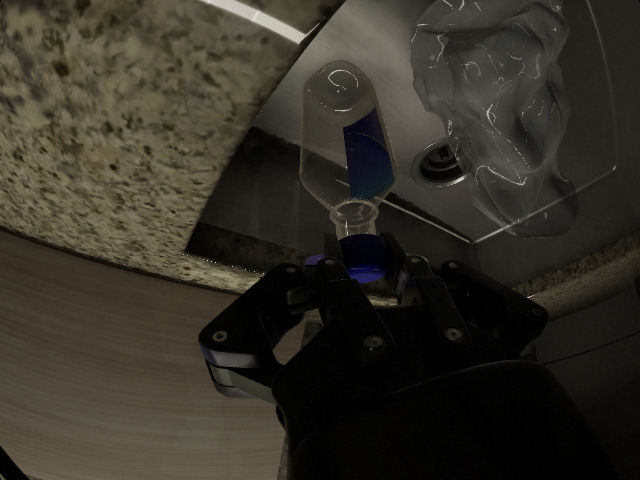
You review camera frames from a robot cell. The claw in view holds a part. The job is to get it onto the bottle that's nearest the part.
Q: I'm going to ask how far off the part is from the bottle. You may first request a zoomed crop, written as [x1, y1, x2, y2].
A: [300, 190, 400, 290]
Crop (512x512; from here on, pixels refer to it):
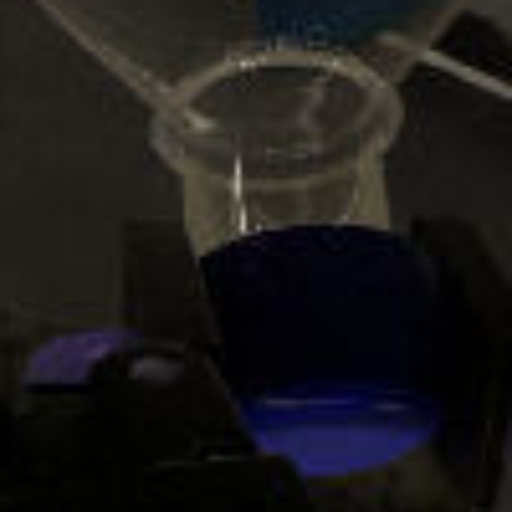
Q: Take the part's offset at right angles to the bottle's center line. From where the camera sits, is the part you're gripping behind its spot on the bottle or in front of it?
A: In front
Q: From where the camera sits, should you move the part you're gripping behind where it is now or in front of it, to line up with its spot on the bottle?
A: Behind
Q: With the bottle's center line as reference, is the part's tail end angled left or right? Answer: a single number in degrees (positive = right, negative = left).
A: 0
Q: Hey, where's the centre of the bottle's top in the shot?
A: x=291, y=271
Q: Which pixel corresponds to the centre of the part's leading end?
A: x=305, y=282
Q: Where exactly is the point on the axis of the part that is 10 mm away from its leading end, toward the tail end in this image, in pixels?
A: x=312, y=362
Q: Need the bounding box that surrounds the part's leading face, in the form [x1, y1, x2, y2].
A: [177, 222, 431, 334]
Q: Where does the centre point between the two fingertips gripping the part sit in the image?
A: x=289, y=292
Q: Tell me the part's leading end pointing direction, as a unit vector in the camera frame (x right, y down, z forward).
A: [-0.03, -0.89, 0.45]
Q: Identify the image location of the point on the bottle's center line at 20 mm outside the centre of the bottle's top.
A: x=305, y=426
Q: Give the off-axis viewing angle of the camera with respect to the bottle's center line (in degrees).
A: 64
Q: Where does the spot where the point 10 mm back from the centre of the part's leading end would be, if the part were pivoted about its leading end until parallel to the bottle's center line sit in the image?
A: x=312, y=361
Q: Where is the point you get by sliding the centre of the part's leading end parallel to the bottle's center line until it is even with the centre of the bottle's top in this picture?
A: x=301, y=250
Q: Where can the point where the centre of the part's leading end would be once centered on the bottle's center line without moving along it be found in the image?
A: x=294, y=303
